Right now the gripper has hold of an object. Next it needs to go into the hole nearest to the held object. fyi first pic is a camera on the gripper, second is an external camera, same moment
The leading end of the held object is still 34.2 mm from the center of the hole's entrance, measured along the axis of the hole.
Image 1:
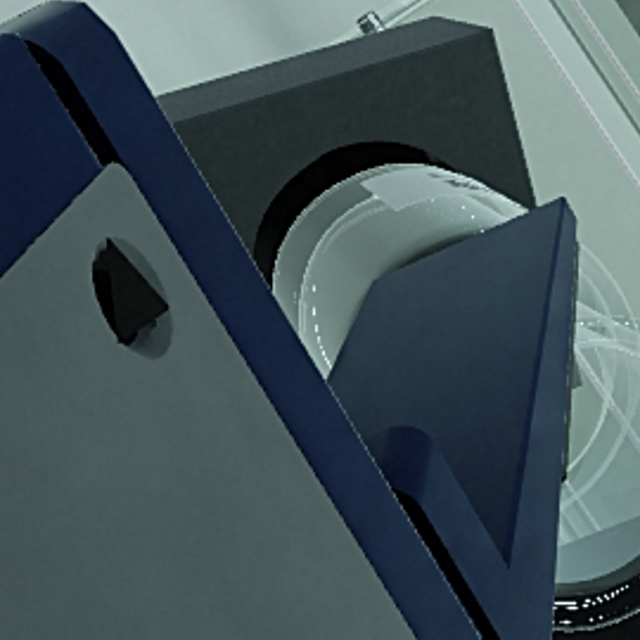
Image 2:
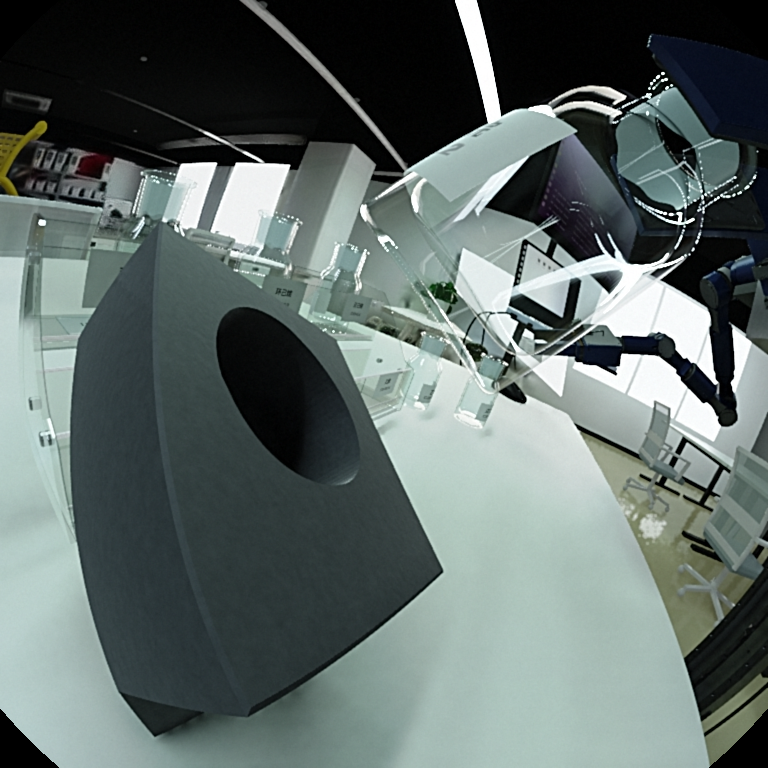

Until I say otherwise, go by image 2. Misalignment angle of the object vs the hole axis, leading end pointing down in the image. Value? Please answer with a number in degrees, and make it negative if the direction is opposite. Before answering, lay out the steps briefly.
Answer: Leading end at [423, 301]
50 mm back along its center line: [614, 183]
If it were straight, that would be at [614, 183]
The difference has a component of 0.5 px up in the image
At about 4.75 px/mm, that's 0.5 / 4.75 = 0.1 mm
Its tail end leans asin(0.1 / 50) = 0° that way
Answer: 0
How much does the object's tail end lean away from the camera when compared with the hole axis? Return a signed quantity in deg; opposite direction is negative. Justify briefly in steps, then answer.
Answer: If it were straight, the object would be seen about 90° from end-on
It's seen about 90° from end-on
Its tail end leans 90 - 90 = 0°
Answer: 0
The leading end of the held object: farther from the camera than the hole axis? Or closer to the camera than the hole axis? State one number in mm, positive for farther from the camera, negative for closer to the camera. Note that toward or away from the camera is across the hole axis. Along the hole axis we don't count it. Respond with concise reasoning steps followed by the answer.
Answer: Image 2: leading end at [423, 301], hole at [297, 390]
Image 1: leading end at [398, 287], hole at [374, 262]
Let g be the gap along the axis, d the offset away from image 2's camera, and s the offset downward in image 2
s ≈ -0.4 mm
In image 2 it looks 28.5 mm out along the axis: 0.9 g + 0.44 d = 28.5
In image 1 it looks 5.9 mm out along the axis: 0.31 g + 0.94 d + 0.09 s = 5.9
Solving: g = 34.1 mm, d = -4.9 mm
Answer: -4.9
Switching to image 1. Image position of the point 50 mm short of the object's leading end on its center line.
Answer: [485, 373]
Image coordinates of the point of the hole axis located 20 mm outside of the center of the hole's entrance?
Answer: [398, 286]
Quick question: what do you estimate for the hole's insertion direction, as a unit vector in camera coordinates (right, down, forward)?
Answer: [-0.32, -0.09, 0.94]
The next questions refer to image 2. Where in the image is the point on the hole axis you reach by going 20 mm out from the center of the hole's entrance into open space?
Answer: [368, 341]
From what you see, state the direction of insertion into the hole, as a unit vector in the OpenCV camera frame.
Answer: [-0.82, 0.53, 0.23]
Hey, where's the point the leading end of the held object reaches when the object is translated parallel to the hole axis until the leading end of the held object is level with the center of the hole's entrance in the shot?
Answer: [288, 395]
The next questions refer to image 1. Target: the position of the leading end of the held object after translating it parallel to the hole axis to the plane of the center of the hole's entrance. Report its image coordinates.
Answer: [356, 244]
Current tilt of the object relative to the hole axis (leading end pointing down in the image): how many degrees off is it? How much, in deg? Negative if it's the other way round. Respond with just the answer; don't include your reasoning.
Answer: 0
